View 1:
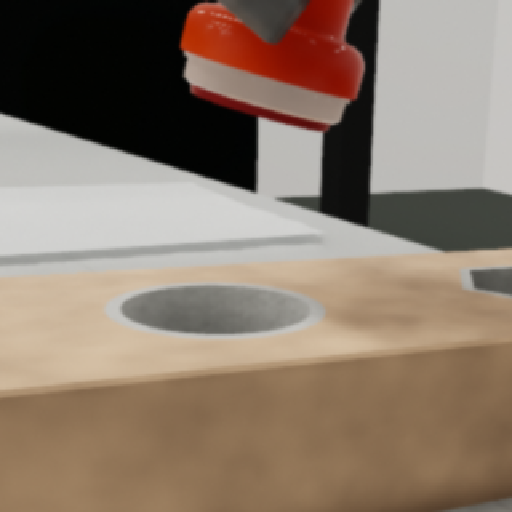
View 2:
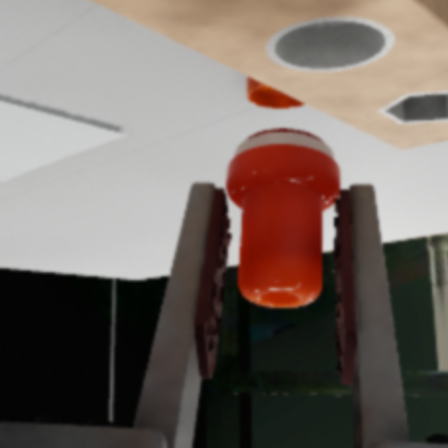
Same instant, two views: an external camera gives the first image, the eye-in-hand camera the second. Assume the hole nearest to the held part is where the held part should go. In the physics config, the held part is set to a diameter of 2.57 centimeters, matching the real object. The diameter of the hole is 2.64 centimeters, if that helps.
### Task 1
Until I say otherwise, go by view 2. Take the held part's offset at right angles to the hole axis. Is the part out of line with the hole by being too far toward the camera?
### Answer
Yes
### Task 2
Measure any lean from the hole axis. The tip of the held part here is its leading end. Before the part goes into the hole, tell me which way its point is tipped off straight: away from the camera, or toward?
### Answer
Away
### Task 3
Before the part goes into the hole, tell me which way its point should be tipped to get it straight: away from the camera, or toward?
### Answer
Toward
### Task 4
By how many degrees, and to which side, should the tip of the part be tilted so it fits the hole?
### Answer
2° to the left
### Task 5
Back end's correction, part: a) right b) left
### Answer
a
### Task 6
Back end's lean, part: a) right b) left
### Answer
b
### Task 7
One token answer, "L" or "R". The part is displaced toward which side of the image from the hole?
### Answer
L
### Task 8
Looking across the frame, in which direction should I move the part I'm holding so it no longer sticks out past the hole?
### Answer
To the right.
